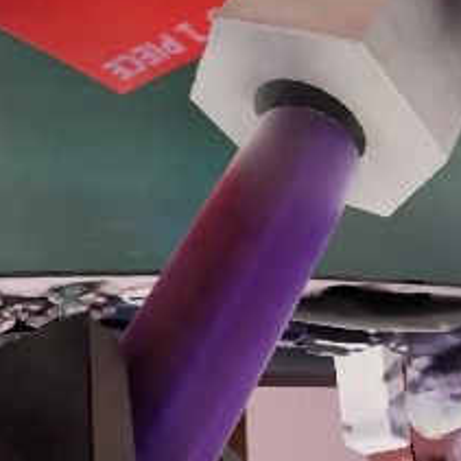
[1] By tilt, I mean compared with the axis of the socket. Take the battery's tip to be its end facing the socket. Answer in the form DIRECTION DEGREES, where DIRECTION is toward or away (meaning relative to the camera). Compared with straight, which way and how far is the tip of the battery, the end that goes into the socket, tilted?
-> away 12
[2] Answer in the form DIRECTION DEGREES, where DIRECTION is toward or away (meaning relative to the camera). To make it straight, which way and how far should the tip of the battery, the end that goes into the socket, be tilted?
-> toward 12
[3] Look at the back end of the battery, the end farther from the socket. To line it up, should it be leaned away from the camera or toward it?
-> Away
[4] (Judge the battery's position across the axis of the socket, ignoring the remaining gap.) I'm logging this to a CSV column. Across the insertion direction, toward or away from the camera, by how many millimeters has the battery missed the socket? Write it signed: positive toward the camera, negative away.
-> -1.8
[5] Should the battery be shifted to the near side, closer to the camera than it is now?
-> Yes
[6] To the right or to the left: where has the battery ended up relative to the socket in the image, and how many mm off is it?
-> To the right, 1.7 mm
